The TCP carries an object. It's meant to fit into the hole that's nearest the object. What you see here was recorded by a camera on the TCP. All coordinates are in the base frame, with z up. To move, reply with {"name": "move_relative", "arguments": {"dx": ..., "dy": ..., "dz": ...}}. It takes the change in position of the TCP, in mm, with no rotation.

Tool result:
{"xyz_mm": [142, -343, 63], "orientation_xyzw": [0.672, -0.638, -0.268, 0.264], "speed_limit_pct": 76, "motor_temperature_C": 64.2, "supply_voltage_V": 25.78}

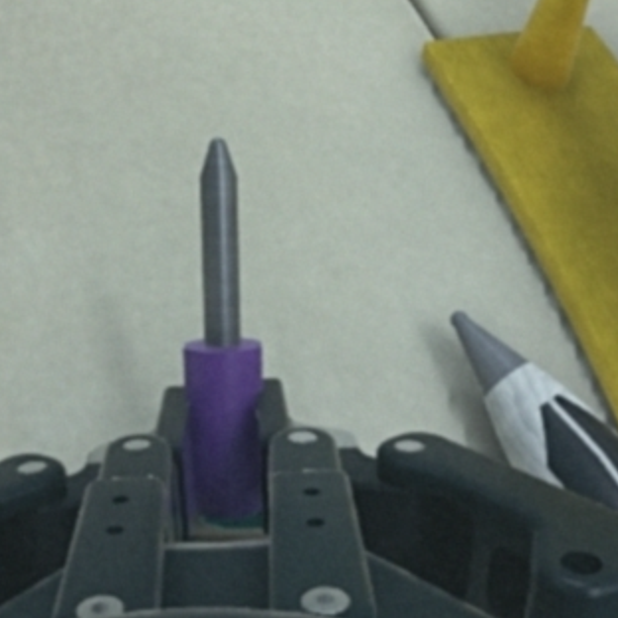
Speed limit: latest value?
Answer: 76%
